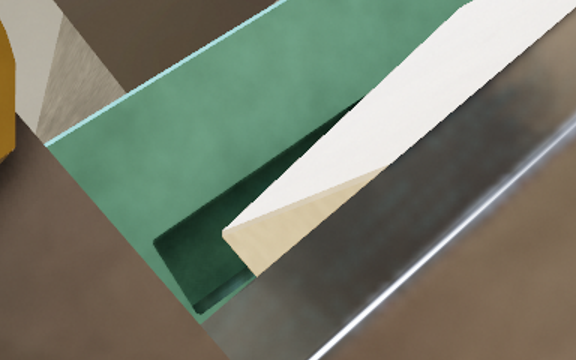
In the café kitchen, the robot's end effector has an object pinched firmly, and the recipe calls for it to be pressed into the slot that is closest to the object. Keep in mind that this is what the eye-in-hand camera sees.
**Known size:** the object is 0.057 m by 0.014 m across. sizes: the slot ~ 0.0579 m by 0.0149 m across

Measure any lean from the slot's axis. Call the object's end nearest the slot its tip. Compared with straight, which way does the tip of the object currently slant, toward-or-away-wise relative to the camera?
Away from the camera

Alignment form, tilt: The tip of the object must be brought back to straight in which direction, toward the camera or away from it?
The tip must be brought back 7° toward the camera.

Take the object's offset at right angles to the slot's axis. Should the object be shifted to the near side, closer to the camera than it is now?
No

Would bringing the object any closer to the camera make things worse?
Yes

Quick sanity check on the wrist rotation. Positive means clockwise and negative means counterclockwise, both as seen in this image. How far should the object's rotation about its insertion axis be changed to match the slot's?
8°

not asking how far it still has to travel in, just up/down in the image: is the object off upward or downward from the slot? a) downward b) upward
b
